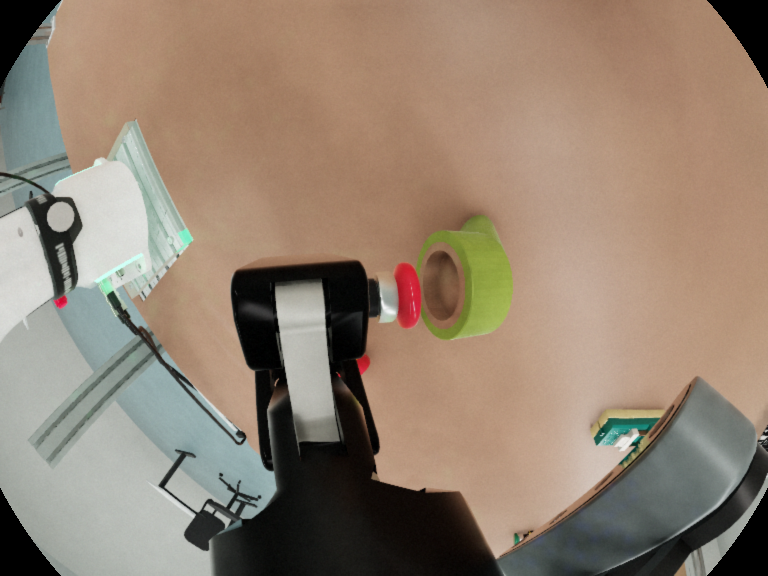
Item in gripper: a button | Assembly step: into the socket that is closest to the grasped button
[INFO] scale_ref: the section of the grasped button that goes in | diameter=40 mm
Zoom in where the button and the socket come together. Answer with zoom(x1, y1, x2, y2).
zoom(320, 200, 490, 370)
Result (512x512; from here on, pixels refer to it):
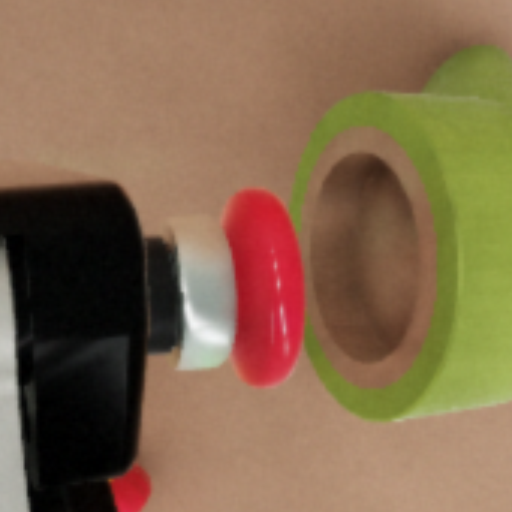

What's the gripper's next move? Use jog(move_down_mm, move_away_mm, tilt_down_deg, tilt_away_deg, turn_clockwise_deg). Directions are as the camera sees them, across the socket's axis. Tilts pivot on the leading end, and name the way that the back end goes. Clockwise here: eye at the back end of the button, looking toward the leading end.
jog(-4.9, -3.0, 0, -8, 0)

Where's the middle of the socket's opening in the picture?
(359, 257)

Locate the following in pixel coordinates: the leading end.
(280, 286)

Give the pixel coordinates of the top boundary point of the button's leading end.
(274, 193)

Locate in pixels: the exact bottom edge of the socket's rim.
(365, 363)

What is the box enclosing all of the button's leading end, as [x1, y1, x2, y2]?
[253, 192, 313, 379]

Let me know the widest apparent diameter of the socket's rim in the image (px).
212 px

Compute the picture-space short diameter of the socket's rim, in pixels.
110 px

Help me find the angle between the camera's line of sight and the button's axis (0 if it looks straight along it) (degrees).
71.9 degrees

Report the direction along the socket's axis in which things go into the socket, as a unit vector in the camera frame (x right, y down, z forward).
[0.94, -0.05, 0.35]

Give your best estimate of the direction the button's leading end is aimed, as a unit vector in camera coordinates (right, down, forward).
[0.97, -0.06, 0.22]

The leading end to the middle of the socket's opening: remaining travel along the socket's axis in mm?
17 mm

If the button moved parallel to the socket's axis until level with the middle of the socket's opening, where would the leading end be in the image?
(353, 281)
